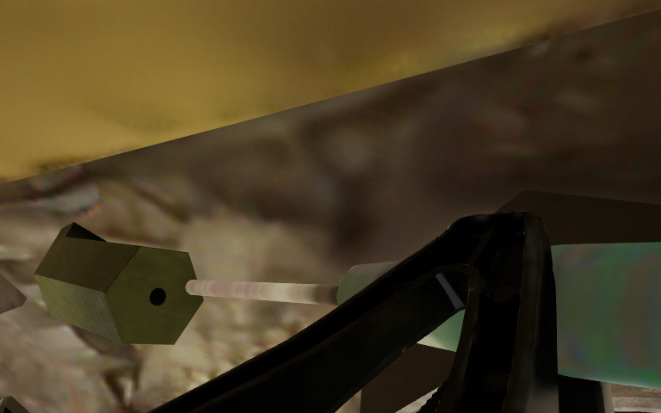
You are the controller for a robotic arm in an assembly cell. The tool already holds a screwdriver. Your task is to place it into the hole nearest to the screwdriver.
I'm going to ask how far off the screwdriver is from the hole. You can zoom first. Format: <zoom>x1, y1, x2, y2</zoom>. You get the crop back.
<zoom>130, 180, 280, 330</zoom>
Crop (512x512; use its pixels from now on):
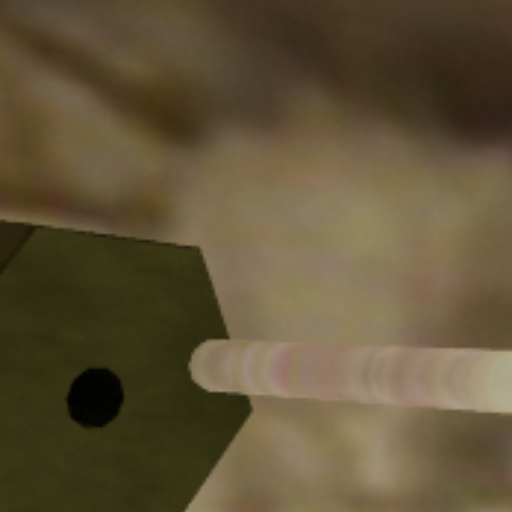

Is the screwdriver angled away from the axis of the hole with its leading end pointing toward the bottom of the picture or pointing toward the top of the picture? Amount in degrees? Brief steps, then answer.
Leading end at [203, 364]
30 mm back along its center line: [437, 378]
If it were straight, that would be at [445, 412]
The difference has a component of 32.1 px toward the top of the picture
At about 15.53 px/mm, that's 32.1 / 15.53 = 2.1 mm
Its tail end leans asin(2.1 / 30) = 4° that way, so its leading end points toward the bottom of the picture
So: Down, 4°

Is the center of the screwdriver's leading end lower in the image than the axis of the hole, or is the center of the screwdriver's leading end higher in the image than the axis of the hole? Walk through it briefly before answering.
Leading end at [203, 364], hole at [95, 397]
Gap along the axis ≈ 8.6 mm
Pushed straight in, it lands at [145, 352]
Its miss has a component of 54.7 px toward the top of the picture
Scale that way ≈ 13.03 px/mm
Offset = 54.7 / 13.03 = 4.2 mm
So: Higher

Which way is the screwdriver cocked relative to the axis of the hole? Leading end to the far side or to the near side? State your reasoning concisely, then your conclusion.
If it were straight, the screwdriver would be seen about 32° from end-on
It's seen about 30° from end-on
Its tail end leans 32 - 30 = 2° to the near side, so its leading end points to the far side
So: Far side

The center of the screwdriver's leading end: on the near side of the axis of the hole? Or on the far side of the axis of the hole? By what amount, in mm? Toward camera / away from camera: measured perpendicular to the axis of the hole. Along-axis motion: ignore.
Far side, 3.2 mm

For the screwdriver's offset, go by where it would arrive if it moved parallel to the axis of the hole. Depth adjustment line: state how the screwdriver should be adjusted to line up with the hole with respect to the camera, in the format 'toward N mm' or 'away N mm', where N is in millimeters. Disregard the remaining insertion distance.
toward 3.2 mm
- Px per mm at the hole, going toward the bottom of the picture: 13.2
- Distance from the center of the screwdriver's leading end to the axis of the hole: 5.3 mm
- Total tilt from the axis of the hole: 5°
